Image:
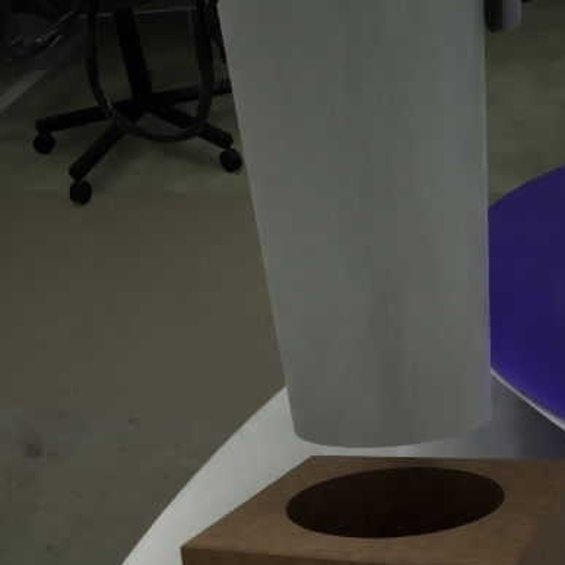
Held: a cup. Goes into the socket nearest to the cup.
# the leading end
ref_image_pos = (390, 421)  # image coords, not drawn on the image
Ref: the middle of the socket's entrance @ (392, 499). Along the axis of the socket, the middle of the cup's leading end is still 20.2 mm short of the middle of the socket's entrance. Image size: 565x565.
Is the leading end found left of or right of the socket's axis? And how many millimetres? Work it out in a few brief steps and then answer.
Leading end at (390, 421), socket at (392, 499)
Gap along the axis ≈ 20.2 mm
Pushed straight in, it lands at (398, 493)
Its miss has a component of 6.3 px right
Scale that way ≈ 3.78 px/mm
Offset = 6.3 / 3.78 = 1.7 mm
Final answer: right, 1.7 mm
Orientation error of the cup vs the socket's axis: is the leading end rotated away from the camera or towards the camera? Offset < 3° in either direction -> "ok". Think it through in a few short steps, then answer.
If it were straight, the cup would be seen about 76° from end-on
It's seen about 76° from end-on
Its back end leans 76 - 76 = 0°
Final answer: ok
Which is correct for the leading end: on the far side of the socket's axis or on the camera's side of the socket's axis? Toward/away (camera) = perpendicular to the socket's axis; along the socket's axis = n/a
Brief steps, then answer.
Leading end at (390, 421), socket at (392, 499)
Gap along the axis ≈ 20.2 mm
Pushed straight in, it lands at (398, 493)
Its miss has a component of 5.1 px away from the camera
Scale that way ≈ 1.17 px/mm
Offset = 5.1 / 1.17 = 4.4 mm
Final answer: far side
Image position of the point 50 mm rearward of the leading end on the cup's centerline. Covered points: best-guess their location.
(372, 234)
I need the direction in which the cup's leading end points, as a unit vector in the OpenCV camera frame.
[0.12, 0.98, 0.14]
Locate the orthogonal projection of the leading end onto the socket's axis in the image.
(384, 425)
